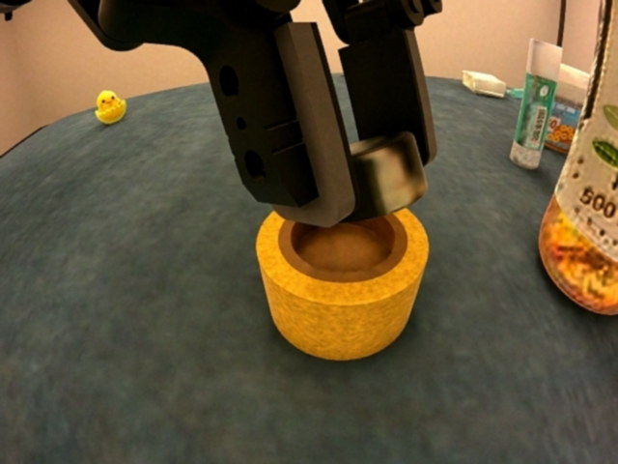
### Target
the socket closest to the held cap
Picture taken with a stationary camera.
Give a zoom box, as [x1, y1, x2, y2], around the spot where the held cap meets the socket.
[190, 130, 480, 420]
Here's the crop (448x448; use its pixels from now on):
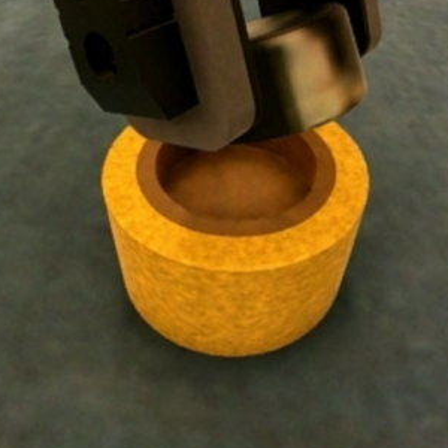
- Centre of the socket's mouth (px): (236, 160)
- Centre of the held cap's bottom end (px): (279, 111)
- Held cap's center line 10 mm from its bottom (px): (260, 54)
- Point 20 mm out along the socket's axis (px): (237, 69)
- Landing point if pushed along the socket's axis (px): (272, 181)

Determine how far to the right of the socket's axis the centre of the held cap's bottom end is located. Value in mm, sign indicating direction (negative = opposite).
7

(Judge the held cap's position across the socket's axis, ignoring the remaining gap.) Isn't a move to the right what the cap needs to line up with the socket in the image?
No

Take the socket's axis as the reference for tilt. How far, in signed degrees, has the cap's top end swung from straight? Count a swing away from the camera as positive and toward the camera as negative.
+18°

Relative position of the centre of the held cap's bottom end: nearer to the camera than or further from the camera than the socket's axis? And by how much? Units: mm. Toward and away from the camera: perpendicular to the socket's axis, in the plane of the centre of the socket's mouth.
Nearer, 5 mm

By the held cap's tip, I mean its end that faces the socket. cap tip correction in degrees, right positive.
-21

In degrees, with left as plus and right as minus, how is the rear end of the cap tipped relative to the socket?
+21°
